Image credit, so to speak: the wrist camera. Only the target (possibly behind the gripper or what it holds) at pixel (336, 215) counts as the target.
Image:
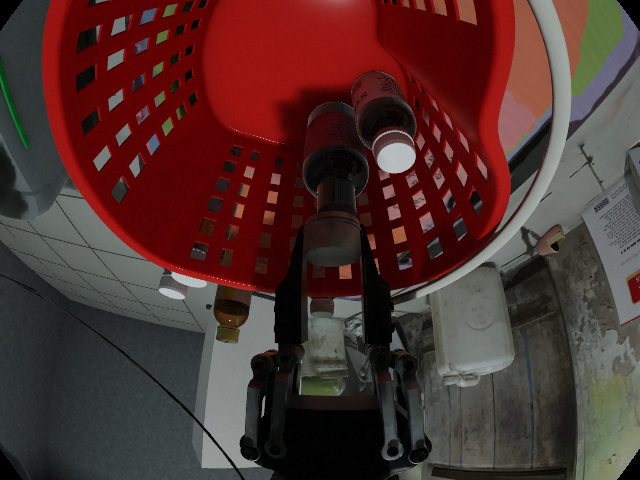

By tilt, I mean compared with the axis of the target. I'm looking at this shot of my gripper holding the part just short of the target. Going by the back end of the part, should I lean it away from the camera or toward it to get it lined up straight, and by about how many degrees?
Toward the camera, 8°

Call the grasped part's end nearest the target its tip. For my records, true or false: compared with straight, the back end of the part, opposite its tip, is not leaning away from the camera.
False

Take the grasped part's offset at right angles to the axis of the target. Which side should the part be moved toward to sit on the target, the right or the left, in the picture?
right

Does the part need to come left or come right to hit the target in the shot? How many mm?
Right, 2.5 mm

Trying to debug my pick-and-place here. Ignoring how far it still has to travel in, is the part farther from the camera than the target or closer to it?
Closer

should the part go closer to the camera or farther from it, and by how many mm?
farther from the camera, 1.5 mm

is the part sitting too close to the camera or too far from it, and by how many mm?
too close to the camera, 1.5 mm
